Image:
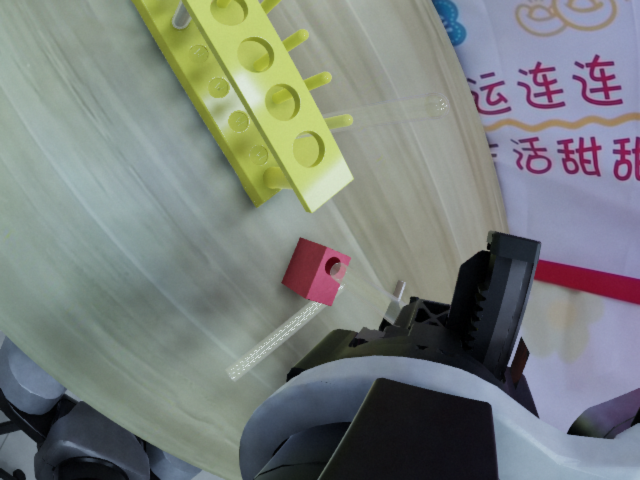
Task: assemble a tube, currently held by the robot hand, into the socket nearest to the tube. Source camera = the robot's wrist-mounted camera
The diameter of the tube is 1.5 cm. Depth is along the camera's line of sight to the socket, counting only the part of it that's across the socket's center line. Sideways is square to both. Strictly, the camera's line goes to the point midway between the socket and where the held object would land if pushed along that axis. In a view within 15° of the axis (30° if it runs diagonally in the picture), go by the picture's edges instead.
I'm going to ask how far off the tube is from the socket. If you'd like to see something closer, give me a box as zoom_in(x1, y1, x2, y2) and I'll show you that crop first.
zoom_in(300, 220, 410, 330)
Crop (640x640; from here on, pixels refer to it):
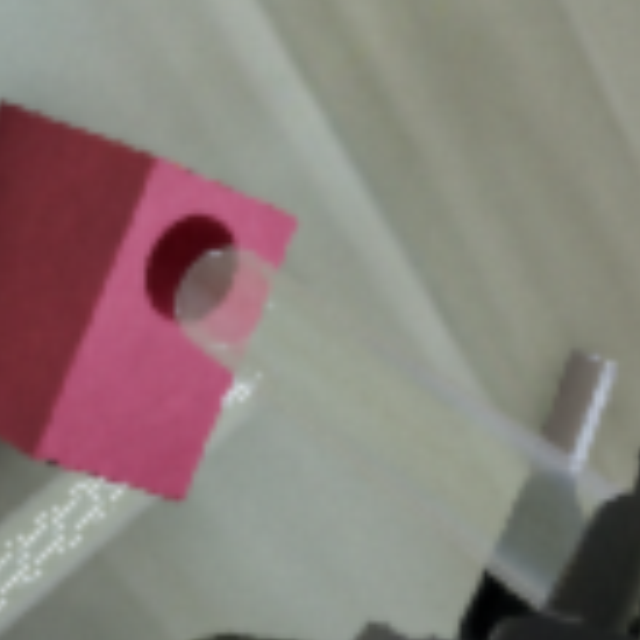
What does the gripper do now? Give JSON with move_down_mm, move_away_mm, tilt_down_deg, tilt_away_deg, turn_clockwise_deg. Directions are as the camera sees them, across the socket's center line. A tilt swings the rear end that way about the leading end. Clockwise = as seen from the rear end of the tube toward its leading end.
{"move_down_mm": -2.0, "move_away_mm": 0.9, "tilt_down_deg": -5, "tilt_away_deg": 14, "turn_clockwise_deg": 0}
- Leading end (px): [225, 299]
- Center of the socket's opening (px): [192, 269]
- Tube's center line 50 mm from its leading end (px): [382, 410]
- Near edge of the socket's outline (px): [150, 250]
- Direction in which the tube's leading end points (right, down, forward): [-0.31, -0.17, 0.94]
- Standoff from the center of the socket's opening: 10.7 mm
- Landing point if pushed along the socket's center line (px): [181, 280]
